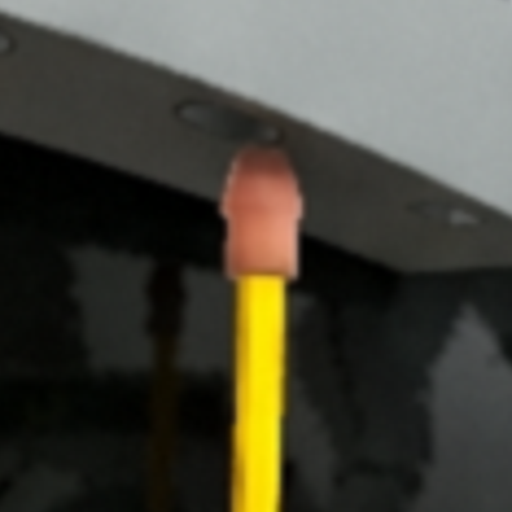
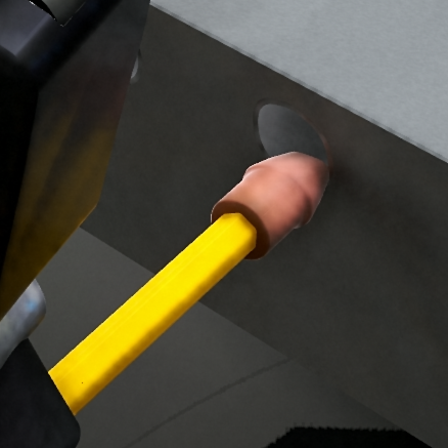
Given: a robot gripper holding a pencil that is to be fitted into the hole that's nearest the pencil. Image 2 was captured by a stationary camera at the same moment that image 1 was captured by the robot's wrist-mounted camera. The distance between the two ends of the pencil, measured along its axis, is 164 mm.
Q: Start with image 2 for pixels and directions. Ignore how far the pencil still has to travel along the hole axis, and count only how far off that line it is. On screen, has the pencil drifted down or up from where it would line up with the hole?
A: Down
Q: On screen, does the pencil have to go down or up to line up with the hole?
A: Up
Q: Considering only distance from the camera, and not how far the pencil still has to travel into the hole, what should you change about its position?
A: Move it farther from the camera
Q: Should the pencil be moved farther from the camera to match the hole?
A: Yes
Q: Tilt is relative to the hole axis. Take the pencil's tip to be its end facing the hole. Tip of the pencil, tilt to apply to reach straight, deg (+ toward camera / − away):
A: 11°
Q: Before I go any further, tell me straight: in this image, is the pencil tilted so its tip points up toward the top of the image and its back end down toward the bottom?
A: Yes
